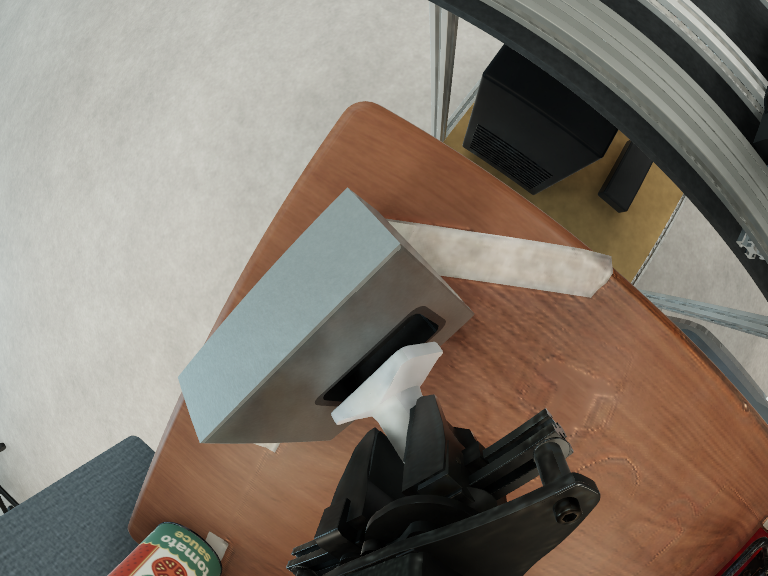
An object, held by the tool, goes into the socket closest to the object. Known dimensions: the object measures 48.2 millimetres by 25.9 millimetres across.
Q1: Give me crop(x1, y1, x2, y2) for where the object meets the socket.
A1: crop(250, 230, 490, 470)
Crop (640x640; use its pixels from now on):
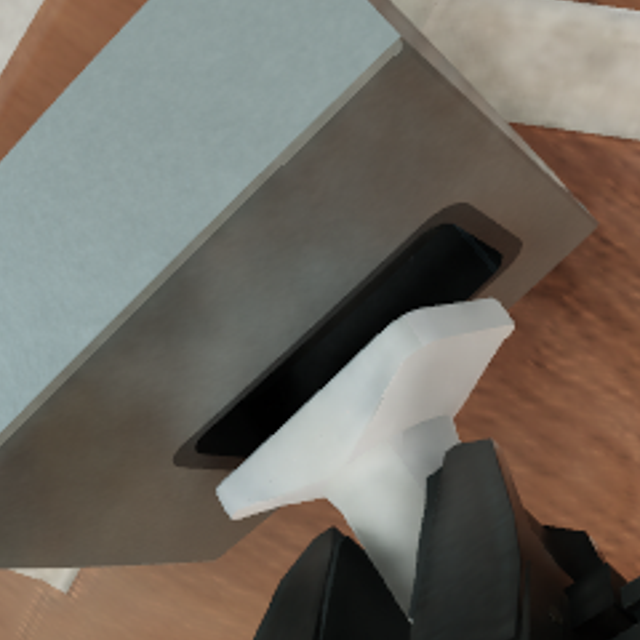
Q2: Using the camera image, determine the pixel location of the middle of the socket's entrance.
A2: (353, 354)
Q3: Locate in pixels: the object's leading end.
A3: (351, 398)
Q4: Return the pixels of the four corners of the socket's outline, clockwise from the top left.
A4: (182, 452), (441, 215), (510, 259), (284, 460)
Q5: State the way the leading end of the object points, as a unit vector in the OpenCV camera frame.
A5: [-0.51, -0.74, 0.44]
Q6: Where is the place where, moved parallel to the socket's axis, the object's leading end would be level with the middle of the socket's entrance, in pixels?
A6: (331, 370)
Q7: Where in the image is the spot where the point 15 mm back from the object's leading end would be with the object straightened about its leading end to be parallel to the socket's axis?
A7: (408, 479)
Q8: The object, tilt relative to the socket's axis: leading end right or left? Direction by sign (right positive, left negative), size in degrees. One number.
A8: 3
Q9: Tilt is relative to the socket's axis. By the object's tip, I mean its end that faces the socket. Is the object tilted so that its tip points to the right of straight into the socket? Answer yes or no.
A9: yes
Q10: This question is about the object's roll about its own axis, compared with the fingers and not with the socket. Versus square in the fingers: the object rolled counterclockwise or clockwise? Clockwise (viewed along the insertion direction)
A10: Counterclockwise
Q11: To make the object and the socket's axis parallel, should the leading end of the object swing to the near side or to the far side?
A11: Far side
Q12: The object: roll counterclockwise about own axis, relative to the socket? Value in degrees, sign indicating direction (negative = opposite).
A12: 17
